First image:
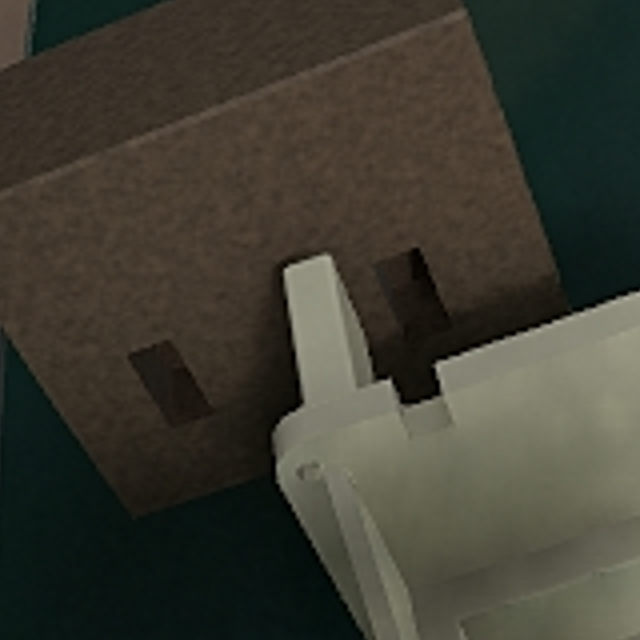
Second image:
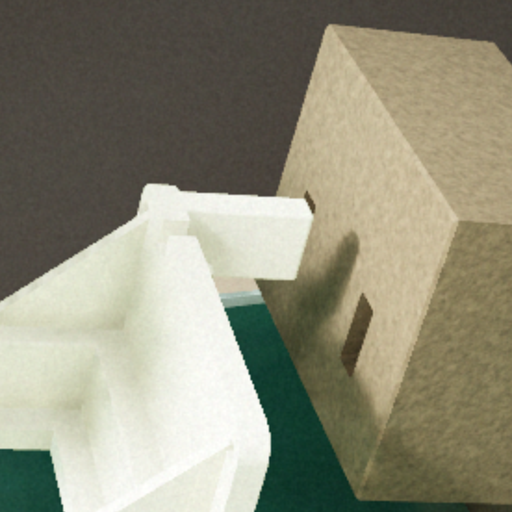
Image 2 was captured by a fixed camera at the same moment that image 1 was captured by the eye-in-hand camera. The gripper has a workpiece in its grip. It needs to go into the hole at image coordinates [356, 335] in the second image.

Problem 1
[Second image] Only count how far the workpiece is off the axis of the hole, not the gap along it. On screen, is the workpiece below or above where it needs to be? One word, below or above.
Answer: above

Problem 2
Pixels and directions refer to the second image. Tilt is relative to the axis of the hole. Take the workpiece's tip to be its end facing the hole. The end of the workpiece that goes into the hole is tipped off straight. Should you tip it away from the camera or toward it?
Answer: away

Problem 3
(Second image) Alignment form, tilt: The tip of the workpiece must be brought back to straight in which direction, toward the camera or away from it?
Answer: The tip must be brought back 1.6° away from the camera.

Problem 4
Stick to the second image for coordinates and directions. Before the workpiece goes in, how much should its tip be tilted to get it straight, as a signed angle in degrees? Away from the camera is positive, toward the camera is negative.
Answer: +1.6°
